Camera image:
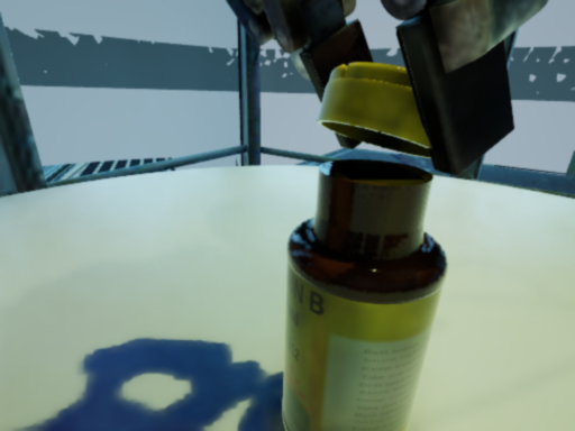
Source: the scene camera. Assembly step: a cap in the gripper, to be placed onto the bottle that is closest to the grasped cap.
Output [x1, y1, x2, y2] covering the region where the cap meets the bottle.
[280, 0, 510, 230]
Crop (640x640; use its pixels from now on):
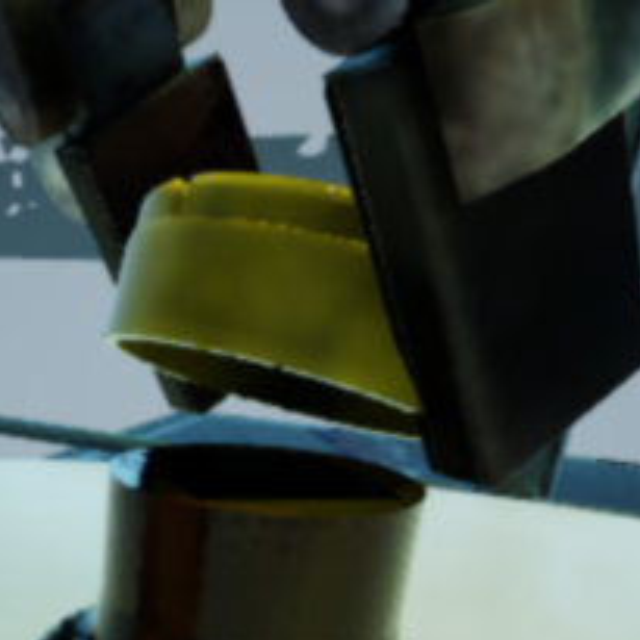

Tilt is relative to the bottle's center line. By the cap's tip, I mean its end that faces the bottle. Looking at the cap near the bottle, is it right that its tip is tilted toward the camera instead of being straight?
Yes

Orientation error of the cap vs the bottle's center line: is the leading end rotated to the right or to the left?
Left

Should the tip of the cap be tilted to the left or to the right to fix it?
The tip should be tilted to the right.

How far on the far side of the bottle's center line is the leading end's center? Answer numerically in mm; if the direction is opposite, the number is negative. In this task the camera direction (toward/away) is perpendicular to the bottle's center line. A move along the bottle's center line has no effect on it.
+7.6

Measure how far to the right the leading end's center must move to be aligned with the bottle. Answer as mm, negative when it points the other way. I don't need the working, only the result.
-0.2

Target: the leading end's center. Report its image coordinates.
(274, 390)

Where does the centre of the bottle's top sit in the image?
(261, 474)

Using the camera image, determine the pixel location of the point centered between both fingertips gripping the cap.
(365, 400)

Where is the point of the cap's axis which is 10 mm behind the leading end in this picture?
(306, 299)

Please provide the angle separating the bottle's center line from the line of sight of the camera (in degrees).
77.5

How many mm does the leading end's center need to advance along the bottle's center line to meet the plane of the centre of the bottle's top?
7.7 mm

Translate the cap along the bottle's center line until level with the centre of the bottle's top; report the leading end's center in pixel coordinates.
(265, 459)
